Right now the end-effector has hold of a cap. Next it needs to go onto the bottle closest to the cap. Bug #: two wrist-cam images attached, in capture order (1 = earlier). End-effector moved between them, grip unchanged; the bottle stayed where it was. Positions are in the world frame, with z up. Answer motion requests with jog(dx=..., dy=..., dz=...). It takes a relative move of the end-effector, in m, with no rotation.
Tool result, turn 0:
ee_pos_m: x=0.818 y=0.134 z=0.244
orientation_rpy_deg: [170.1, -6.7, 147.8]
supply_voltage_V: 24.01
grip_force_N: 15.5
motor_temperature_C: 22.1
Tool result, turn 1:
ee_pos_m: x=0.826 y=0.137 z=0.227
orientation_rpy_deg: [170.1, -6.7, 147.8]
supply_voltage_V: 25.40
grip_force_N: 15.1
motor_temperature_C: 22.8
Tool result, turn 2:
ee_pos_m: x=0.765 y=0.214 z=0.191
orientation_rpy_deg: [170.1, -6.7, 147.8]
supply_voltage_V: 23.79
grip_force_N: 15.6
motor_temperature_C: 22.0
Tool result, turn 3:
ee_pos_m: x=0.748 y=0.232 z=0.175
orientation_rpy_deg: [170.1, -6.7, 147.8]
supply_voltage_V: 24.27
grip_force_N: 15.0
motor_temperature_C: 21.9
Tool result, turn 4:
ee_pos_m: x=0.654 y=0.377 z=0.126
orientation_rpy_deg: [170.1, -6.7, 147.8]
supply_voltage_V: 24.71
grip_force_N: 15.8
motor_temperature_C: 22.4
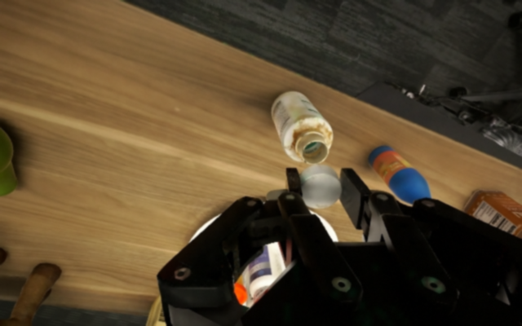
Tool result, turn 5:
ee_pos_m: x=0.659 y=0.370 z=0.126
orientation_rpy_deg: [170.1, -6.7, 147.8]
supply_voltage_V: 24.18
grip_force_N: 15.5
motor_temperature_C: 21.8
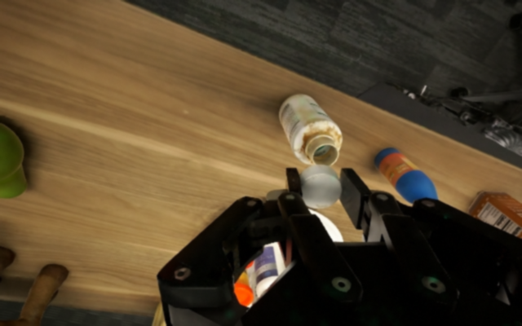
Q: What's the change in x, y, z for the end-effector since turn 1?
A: x=-0.167 y=0.233 z=-0.101
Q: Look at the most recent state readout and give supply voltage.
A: 24.18 V
